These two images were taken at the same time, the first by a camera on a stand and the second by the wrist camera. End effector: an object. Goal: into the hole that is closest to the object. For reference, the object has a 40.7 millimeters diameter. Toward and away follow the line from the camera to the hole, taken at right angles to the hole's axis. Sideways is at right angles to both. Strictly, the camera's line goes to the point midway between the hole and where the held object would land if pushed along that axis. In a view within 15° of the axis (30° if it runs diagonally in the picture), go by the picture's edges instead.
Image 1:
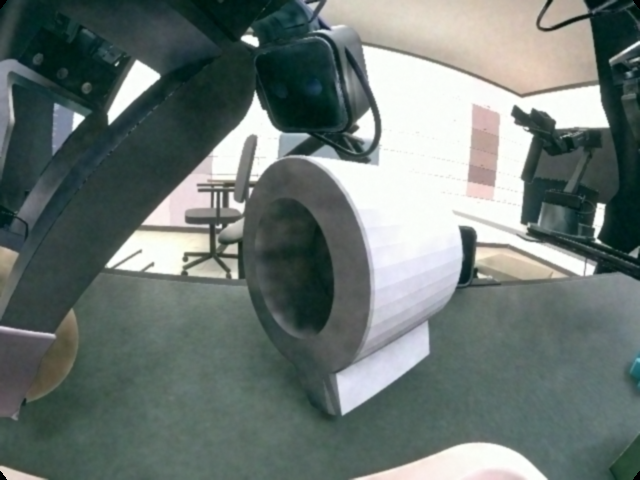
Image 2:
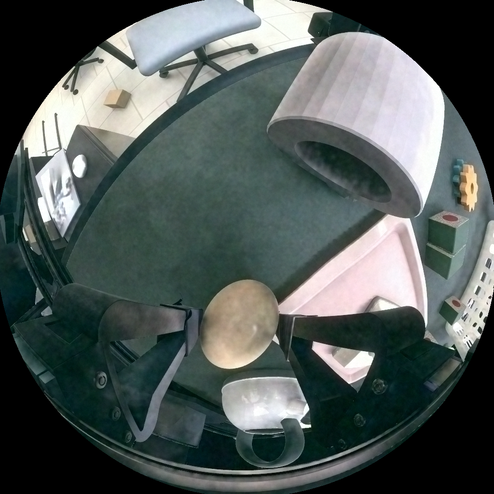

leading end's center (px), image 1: (77, 335)
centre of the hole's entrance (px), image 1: (286, 269)
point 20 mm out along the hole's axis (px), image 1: (223, 280)
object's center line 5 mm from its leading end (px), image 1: (61, 333)
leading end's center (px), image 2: (261, 283)
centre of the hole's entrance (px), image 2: (342, 173)
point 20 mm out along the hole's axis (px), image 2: (320, 216)
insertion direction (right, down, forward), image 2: [0.43, -0.84, -0.33]
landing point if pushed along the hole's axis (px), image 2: (325, 170)
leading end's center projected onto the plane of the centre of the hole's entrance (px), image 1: (278, 296)
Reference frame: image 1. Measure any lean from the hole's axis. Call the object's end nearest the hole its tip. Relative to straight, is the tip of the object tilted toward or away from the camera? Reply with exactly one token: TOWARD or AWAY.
AWAY
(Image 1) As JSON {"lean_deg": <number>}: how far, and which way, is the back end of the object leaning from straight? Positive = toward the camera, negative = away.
{"lean_deg": 6.4}
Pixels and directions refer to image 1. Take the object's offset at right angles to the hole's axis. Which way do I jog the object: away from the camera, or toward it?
toward
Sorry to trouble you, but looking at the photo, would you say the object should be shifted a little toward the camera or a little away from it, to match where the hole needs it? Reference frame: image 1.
toward
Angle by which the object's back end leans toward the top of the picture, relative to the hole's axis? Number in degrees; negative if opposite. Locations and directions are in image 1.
10.9
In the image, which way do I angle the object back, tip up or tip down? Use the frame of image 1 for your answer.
Tip up
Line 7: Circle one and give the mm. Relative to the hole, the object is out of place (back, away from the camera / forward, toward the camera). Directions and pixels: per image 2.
Back, away from the camera, 9.0 mm
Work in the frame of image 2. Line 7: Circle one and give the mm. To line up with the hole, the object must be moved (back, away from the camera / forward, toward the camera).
Forward, toward the camera, 9.0 mm
